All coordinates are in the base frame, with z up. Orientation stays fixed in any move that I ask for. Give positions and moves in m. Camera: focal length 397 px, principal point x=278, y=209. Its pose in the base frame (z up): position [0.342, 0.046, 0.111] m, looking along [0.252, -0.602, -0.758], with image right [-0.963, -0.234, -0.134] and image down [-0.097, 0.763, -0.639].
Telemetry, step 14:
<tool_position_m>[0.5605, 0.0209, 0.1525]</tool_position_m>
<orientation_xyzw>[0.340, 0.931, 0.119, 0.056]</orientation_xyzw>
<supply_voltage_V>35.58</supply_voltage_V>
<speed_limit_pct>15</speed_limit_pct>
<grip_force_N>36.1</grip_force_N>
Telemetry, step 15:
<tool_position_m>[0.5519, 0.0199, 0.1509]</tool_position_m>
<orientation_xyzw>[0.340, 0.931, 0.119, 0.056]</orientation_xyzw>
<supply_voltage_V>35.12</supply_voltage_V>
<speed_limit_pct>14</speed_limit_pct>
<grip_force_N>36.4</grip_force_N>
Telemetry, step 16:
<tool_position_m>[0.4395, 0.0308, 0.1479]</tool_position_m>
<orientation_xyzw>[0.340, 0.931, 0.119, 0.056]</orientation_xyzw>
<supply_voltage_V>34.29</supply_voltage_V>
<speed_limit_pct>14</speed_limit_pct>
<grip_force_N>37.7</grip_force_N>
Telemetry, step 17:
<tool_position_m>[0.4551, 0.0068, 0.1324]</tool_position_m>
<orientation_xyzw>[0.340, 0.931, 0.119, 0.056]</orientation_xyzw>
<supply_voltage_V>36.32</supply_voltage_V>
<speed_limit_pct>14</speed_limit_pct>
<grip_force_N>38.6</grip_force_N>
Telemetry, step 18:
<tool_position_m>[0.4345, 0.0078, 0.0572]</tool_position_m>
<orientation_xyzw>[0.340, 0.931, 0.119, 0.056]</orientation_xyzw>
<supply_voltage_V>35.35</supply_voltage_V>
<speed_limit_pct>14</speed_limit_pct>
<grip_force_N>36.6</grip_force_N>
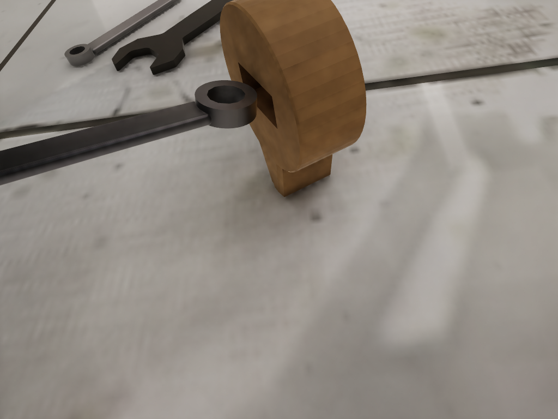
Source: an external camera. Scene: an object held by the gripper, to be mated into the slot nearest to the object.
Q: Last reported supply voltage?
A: 35.35 V

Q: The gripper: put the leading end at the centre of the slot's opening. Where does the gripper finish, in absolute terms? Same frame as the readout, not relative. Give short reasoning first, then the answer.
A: Now at [0.4345, 0.0078, 0.0572]
Move by [-0.0014, -0.0010, 0.0000]
x: 0.4345 - 0.0014 = 0.4331
y: 0.0078 - 0.0010 = 0.0068
z: 0.0572 + 0.0000 = 0.0572
Final answer: [0.4331, 0.0068, 0.0572]

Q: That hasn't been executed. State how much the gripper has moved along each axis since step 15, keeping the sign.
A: [-0.1174, -0.0121, -0.0937]
